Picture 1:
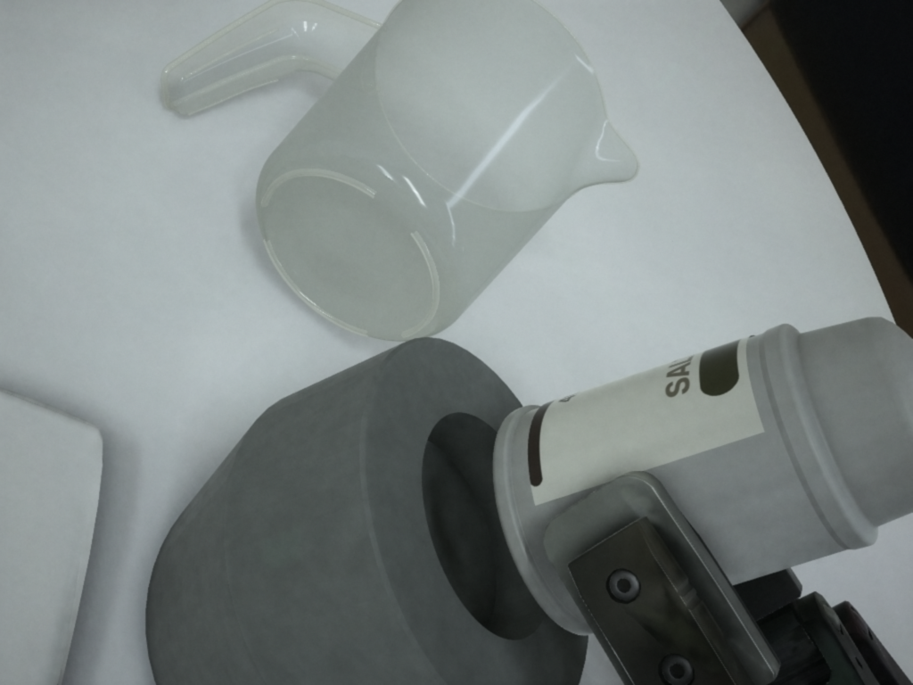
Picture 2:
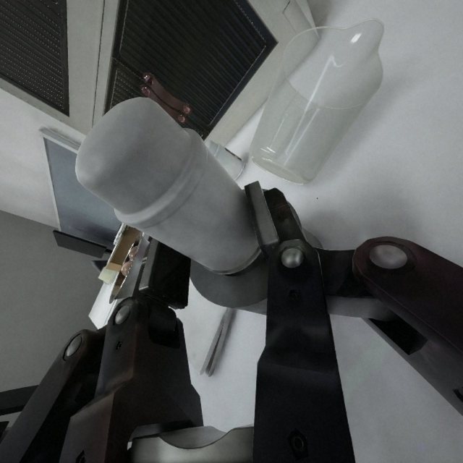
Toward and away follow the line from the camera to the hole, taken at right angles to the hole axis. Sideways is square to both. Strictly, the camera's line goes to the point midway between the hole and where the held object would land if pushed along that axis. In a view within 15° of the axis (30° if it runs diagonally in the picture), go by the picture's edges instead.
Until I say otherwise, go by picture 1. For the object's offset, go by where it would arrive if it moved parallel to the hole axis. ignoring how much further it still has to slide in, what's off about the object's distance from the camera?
it's too far
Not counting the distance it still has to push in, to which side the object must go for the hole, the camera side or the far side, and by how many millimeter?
To the camera side, 1.8 mm.
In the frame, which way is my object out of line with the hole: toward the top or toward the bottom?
bottom
